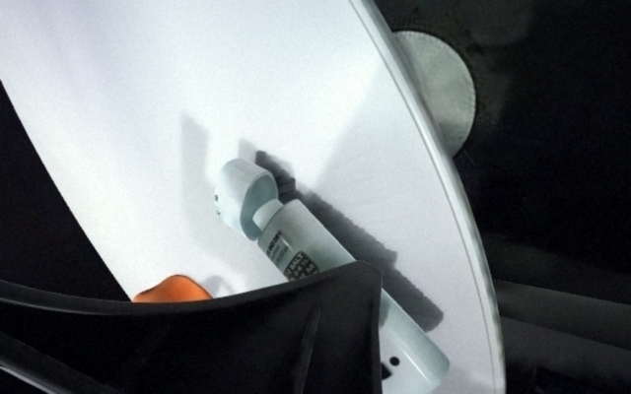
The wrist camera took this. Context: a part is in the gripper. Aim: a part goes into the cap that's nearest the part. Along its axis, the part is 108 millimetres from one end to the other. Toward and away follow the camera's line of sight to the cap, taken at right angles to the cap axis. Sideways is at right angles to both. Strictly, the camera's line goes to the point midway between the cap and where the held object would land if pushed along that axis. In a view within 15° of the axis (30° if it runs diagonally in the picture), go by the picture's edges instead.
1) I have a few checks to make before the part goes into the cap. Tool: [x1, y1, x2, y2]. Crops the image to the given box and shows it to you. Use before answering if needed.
[180, 130, 350, 300]
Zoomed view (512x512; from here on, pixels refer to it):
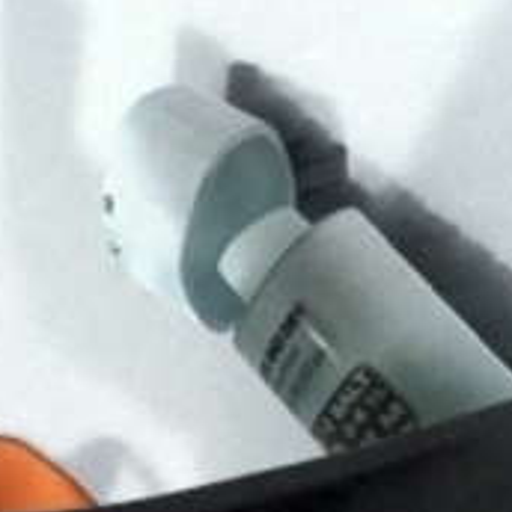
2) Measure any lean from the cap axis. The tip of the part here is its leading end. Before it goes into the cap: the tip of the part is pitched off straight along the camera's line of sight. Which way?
Toward the lens
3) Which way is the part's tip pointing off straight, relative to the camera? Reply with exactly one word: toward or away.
toward
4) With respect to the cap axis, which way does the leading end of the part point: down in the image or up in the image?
up
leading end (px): (258, 241)
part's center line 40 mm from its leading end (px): (402, 401)
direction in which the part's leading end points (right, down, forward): [-0.67, -0.68, 0.30]
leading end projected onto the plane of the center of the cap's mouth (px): (242, 232)
